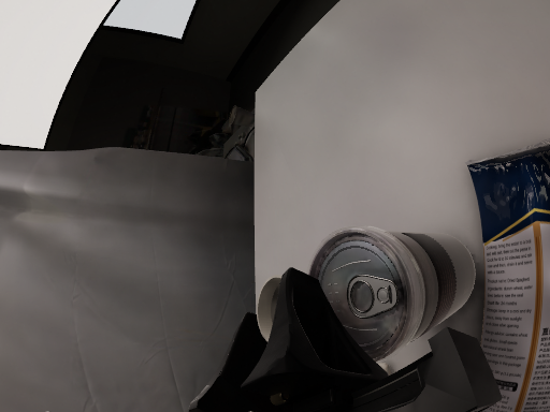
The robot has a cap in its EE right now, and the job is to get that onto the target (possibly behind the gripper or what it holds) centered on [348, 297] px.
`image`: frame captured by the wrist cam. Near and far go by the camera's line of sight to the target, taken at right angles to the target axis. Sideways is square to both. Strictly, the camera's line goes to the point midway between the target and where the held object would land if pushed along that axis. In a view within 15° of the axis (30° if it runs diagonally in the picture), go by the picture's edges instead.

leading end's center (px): (290, 310)
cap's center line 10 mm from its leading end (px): (276, 310)
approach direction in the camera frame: [0.86, 0.11, 0.50]
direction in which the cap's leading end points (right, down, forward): [0.81, 0.25, 0.53]
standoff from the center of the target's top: 14 mm
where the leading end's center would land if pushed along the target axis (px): (309, 307)
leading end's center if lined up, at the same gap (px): (328, 301)

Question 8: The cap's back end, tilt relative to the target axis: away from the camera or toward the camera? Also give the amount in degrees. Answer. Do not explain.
5.9° toward

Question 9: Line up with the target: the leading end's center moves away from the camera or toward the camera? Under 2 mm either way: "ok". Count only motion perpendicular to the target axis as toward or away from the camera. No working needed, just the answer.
toward

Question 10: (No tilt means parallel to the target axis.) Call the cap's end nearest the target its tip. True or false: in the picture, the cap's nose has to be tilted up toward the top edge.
True
